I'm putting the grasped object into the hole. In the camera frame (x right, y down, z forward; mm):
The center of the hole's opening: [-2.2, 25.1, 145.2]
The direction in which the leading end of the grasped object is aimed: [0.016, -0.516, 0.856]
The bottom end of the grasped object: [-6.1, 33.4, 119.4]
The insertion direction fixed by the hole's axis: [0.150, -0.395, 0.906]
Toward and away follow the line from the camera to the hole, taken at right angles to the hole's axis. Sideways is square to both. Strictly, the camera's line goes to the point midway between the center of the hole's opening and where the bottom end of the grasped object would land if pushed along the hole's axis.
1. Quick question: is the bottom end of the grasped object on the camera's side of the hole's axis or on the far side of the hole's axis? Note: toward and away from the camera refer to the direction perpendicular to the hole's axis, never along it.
Camera's side
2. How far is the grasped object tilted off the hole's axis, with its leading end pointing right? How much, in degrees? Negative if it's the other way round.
-9
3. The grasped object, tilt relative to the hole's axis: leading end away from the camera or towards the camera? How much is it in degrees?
5 degrees towards
